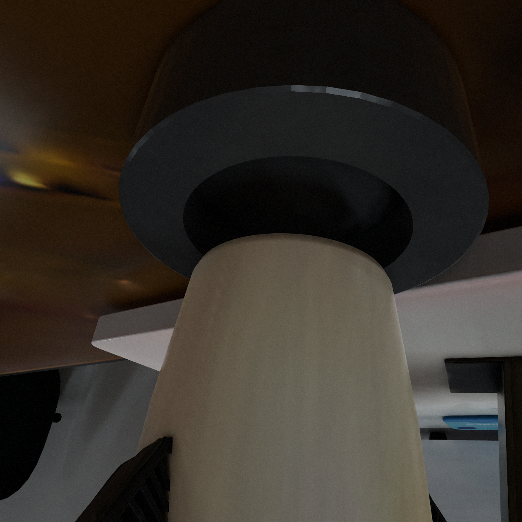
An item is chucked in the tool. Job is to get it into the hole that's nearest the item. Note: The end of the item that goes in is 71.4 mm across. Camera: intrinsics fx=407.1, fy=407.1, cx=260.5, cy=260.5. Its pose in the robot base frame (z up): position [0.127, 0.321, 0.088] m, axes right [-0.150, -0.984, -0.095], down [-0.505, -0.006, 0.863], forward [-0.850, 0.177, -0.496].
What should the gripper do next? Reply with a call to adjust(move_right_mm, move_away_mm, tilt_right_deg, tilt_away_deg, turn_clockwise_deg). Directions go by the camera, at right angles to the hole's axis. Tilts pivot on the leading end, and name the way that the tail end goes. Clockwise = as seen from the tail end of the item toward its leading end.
adjust(0.4, -14.7, 0, -1, 0)
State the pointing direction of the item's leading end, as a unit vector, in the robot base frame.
[0.02, 0.00, -1.00]
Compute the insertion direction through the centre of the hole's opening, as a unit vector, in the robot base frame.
[0.00, 0.00, -1.00]
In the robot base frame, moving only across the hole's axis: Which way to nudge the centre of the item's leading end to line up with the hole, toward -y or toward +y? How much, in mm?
-y, 2.1 mm
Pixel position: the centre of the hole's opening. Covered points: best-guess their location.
(294,236)
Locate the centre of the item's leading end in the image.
(290,280)
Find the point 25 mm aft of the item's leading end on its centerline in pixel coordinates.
(285,349)
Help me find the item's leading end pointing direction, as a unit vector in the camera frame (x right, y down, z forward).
[0.09, -0.87, 0.48]
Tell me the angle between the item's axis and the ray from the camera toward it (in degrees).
63.7°
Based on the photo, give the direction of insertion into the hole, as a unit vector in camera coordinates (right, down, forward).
[0.09, -0.86, 0.50]
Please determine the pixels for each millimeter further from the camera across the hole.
1.7
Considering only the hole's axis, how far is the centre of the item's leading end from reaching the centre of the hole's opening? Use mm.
8.5 mm
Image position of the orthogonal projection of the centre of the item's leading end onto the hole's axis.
(293,259)
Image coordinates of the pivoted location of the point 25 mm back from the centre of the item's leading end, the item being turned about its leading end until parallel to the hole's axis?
(285,349)
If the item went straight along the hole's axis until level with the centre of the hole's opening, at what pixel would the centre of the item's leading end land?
(291,259)
